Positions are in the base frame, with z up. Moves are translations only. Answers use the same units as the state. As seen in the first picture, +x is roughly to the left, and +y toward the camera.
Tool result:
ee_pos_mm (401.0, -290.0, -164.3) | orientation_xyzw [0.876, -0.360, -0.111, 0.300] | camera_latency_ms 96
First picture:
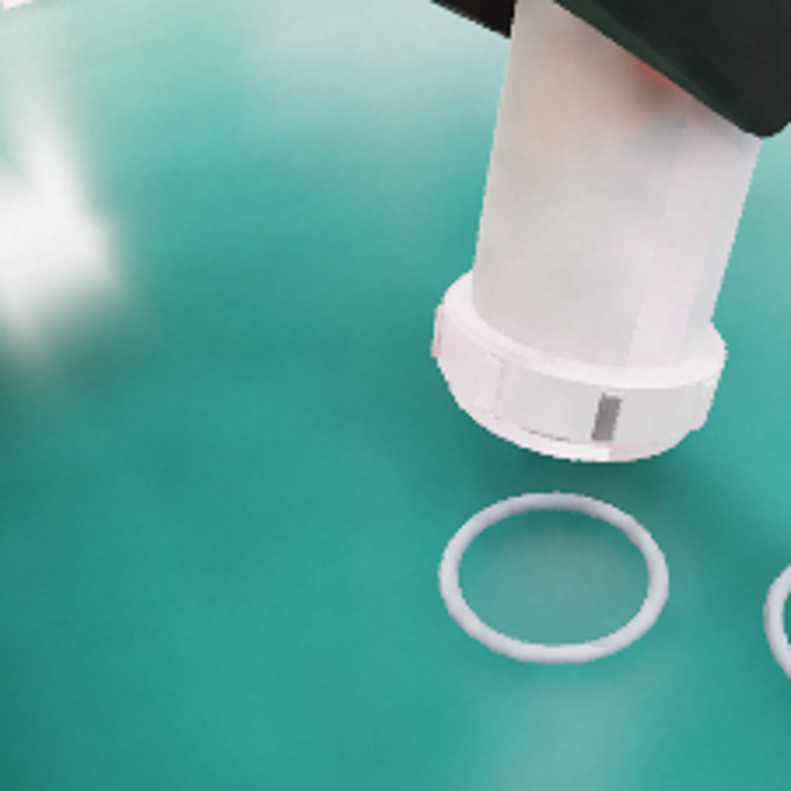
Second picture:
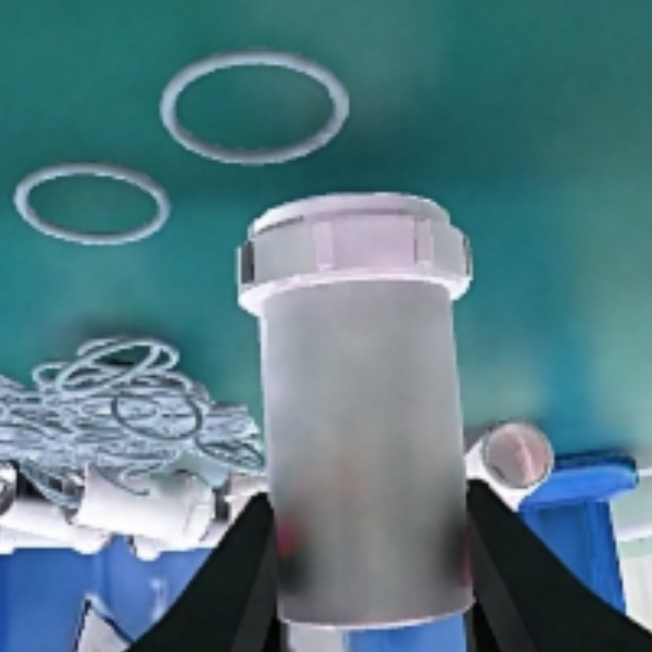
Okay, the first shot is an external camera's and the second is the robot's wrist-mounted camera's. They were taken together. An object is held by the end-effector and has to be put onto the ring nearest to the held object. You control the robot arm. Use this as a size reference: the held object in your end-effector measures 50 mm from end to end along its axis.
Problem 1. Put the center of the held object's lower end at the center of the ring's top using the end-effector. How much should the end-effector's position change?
(0.0, 15.7, -10.5)

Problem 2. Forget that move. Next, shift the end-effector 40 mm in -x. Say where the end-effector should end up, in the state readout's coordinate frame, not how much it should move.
(361.0, -290.0, -164.3)
